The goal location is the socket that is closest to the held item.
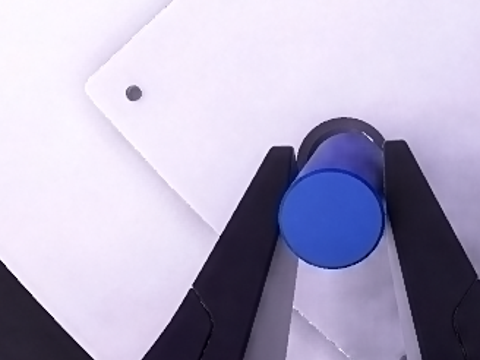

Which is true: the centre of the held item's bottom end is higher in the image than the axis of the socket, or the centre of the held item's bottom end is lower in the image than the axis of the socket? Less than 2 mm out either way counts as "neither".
neither
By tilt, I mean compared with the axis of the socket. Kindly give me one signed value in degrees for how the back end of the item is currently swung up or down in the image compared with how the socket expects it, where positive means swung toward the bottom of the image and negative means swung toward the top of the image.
+4°
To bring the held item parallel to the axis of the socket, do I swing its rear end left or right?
right
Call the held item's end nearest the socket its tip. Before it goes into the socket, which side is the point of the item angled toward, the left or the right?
It's angled toward the right.
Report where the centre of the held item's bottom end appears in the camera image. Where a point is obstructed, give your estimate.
[348, 169]
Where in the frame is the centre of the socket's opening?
[344, 164]
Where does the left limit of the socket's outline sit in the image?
[306, 164]
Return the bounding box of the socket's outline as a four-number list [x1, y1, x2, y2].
[307, 127, 381, 200]
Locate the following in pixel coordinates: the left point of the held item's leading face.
[310, 169]
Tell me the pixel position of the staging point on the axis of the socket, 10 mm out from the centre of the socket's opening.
[347, 167]
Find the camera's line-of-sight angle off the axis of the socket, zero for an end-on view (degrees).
7
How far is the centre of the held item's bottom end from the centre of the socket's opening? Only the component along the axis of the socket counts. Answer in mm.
Hard to tell from nearly end-on: probably 10 to 30 mm. A side view would help.
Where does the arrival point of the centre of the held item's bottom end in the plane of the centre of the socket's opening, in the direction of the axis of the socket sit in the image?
[343, 163]
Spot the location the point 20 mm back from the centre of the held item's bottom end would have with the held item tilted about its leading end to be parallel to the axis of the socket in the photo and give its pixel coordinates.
[357, 179]
